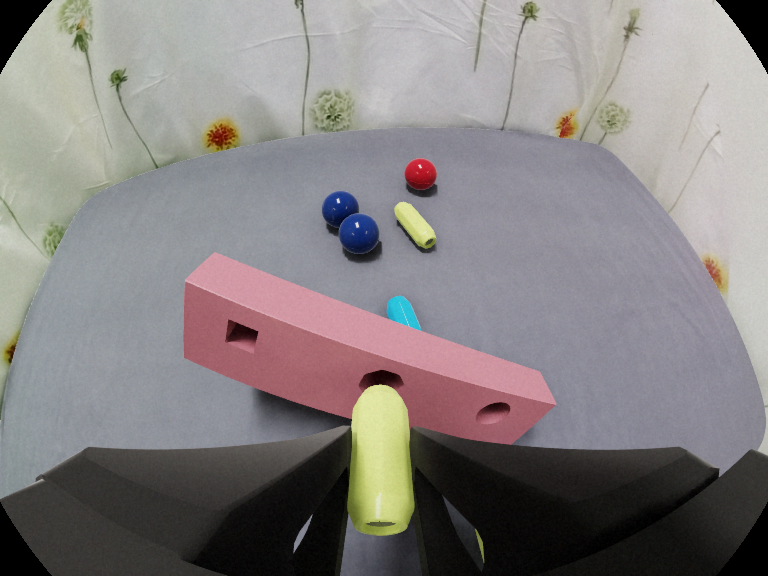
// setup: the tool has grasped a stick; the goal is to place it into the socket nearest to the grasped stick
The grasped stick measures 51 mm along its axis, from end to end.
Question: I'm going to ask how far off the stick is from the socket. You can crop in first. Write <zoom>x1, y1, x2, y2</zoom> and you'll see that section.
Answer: <zoom>170, 206, 540, 576</zoom>
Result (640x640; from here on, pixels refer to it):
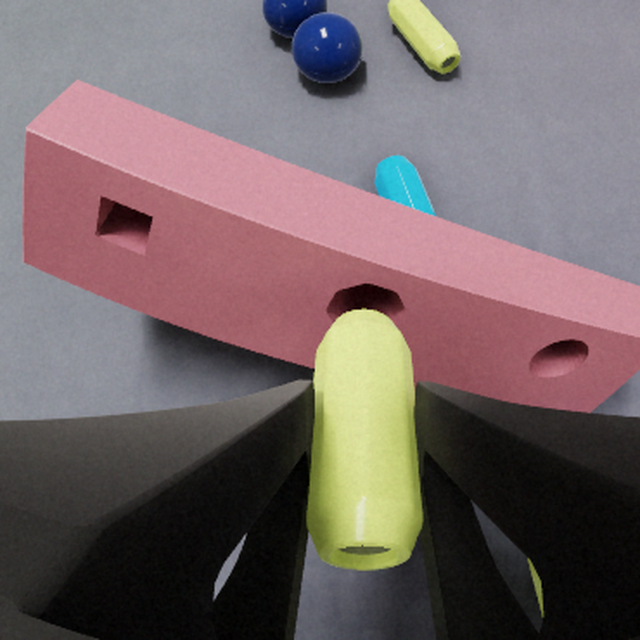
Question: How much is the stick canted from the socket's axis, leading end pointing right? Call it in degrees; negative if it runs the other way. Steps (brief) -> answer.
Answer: Leading end at (363, 331)
50 mm back along its center line: (364, 549)
If it were straight, that would be at (364, 559)
The difference has a component of 0.4 px right
At about 6.54 px/mm, that's 0.4 / 6.54 = 0.1 mm
Its tail end leans asin(0.1 / 50) = 0° that way
Answer: 0
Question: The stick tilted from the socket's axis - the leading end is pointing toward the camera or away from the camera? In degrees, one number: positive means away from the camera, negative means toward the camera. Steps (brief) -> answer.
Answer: Leading end at (363, 331)
50 mm back along its center line: (364, 549)
If it were straight, that would be at (364, 559)
The difference has a component of 7.8 px toward the camera
At about 1.55 px/mm, that's 7.8 / 1.55 = 5.0 mm
Its tail end leans asin(5.0 / 50) = 6° that way, so its leading end points away from the camera
Answer: 6
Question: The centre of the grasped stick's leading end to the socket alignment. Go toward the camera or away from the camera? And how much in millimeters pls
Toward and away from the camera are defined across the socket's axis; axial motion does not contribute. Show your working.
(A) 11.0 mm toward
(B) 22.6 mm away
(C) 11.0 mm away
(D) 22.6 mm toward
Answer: Leading end at (363, 331), socket at (366, 311)
Gap along the axis ≈ 15.8 mm
Pushed straight in, it lands at (363, 280)
Its miss has a component of 30.6 px toward the camera
Scale that way ≈ 2.78 px/mm
Offset = 30.6 / 2.78 = 11.0 mm
Answer: C
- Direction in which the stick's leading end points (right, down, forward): [-0.01, -0.40, 0.91]
